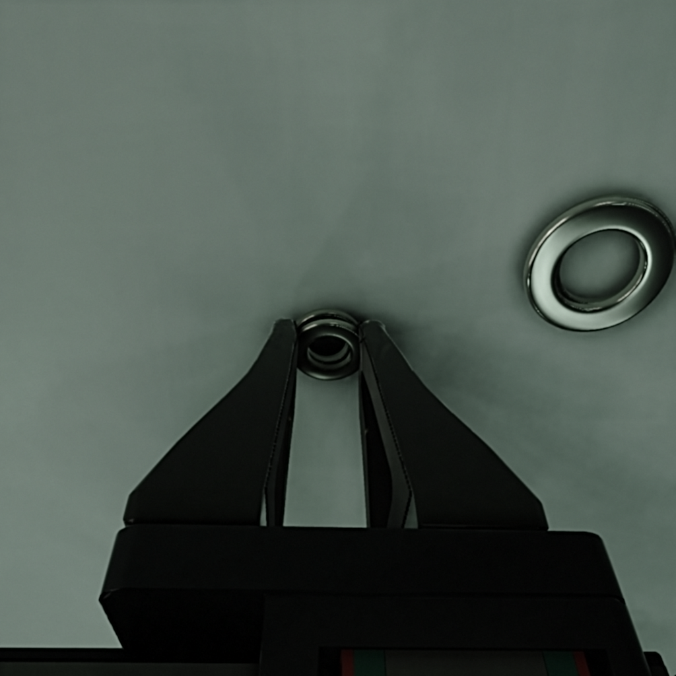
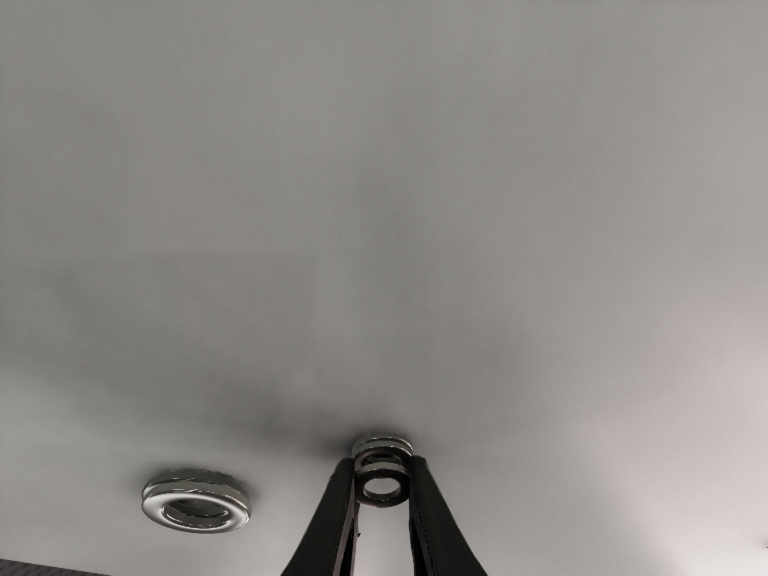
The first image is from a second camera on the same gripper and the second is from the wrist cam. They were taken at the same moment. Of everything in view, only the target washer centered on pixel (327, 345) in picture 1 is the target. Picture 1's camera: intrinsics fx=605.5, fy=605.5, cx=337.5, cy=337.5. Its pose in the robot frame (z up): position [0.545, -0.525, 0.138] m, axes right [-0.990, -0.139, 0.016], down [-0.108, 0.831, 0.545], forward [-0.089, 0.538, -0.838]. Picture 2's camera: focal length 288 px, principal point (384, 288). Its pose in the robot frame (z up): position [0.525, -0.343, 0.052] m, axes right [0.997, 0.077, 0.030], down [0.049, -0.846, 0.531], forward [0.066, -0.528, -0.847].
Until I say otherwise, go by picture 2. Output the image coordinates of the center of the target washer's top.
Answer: (382, 464)
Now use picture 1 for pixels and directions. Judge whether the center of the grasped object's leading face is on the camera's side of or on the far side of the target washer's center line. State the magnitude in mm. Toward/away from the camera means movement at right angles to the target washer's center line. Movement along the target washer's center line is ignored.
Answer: Camera's side, 1.9 mm
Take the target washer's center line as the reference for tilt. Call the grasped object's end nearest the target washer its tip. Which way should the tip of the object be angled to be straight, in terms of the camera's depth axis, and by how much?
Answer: Away from the camera, 7°
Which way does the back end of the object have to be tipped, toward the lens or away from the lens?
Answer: Toward the lens
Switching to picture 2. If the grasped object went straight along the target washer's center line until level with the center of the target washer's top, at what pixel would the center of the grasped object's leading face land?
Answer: (381, 467)
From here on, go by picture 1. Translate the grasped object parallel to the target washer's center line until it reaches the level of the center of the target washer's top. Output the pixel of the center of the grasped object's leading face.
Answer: (328, 339)
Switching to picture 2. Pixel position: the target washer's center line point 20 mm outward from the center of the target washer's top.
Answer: (384, 547)
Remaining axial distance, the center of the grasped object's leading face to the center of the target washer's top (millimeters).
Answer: 4.4 mm
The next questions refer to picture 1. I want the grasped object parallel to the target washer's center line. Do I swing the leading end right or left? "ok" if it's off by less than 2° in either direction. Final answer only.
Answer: ok
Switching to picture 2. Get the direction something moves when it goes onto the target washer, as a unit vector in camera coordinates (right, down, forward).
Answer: [-0.03, -0.53, 0.85]
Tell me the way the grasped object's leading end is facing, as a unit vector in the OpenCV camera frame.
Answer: [-0.03, -0.42, 0.90]
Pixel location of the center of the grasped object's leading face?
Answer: (381, 482)
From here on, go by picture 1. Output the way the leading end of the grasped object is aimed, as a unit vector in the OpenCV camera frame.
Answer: [-0.01, -0.64, 0.77]
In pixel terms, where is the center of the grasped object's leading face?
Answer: (328, 348)
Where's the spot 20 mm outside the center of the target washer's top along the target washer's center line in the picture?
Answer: (327, 392)
